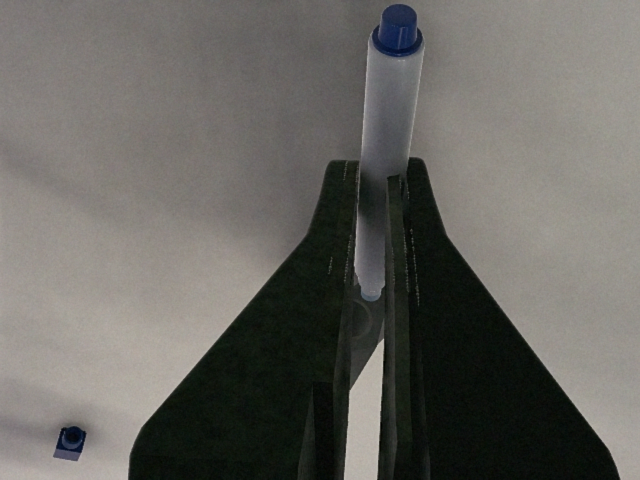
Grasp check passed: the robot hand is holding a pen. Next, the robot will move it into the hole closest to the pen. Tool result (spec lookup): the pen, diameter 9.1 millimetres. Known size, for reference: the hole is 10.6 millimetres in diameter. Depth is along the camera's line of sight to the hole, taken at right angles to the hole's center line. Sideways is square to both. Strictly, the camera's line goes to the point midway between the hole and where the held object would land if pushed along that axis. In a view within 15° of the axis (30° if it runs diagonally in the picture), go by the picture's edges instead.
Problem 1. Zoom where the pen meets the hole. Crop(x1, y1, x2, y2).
crop(300, 210, 450, 360)
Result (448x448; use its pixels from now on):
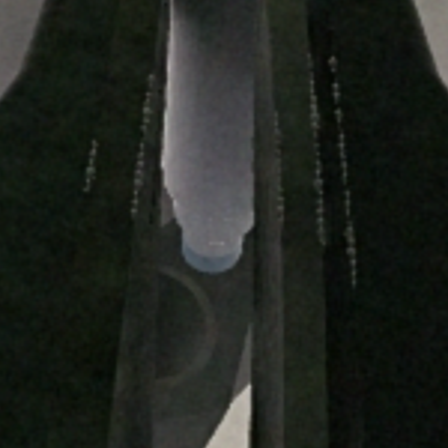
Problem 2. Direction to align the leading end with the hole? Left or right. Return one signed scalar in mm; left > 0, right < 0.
2.6
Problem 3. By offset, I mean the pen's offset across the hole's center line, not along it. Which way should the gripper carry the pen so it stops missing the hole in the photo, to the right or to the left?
It should carry it to the left.
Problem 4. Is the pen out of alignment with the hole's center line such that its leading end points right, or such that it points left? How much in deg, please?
right, 10°
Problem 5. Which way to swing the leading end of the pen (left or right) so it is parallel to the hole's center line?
left
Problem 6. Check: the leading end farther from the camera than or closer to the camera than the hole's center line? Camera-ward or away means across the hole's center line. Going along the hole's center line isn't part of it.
farther
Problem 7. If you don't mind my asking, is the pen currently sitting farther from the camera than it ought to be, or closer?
farther
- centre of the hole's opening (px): [148, 323]
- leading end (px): [208, 269]
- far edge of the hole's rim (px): [172, 276]
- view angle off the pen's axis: 29°
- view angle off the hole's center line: 28°
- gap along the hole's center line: 7.6 mm
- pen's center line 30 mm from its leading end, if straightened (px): [300, 90]
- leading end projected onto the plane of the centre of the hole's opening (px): [189, 307]
